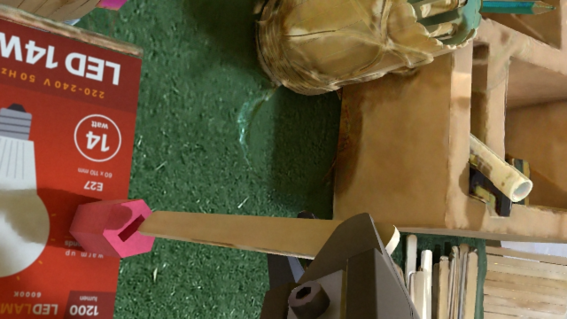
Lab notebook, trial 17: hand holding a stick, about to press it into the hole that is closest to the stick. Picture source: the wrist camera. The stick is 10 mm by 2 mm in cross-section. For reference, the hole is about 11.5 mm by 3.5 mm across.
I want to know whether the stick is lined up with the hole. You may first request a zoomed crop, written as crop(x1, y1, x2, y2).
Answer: crop(110, 170, 210, 270)
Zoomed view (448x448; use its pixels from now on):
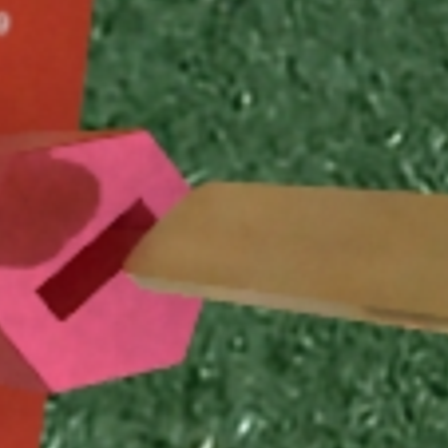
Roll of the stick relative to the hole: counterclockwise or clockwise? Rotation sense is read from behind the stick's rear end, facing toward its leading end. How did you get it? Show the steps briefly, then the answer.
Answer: Across its leading end, its midline runs from (124, 274) to (198, 195)
Matched to the hole, that would run from (121, 270) to (202, 198)
So it's rolled about 6° counterclockwise
Answer: Counterclockwise
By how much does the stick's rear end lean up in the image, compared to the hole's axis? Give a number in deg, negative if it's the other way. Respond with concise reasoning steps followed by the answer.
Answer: Leading end at (162, 234)
30 mm back along its center line: (325, 250)
If it were straight, that would be at (332, 242)
The difference has a component of 8.3 px down in the image
At about 14.25 px/mm, that's 8.3 / 14.25 = 0.6 mm
Its rear end leans asin(0.6 / 30) = 1° that way, so its leading end points up in the image
Answer: -1
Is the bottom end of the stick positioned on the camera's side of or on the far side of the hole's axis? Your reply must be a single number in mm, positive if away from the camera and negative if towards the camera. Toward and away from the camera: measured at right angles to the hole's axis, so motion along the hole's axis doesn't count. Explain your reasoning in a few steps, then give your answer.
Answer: Leading end at (162, 234), hole at (101, 259)
Gap along the axis ≈ 7.5 mm
Pushed straight in, it lands at (125, 232)
Its miss has a component of 22.2 px away from the camera
Scale that way ≈ 11.66 px/mm
Offset = 22.2 / 11.66 = 1.9 mm
Answer: +1.9
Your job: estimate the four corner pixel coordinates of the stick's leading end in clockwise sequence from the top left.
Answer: (190, 186), (207, 203), (133, 283), (116, 266)
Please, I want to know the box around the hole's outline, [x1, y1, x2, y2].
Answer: [34, 197, 165, 324]
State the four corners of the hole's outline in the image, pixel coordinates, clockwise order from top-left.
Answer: (34, 291), (140, 197), (165, 229), (61, 324)
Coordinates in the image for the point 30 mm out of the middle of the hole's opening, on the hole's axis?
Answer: (259, 270)
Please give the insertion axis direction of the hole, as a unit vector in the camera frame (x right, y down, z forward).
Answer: [-0.58, 0.07, 0.81]
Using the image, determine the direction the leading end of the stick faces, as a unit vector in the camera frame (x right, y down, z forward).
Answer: [-0.57, 0.05, 0.82]
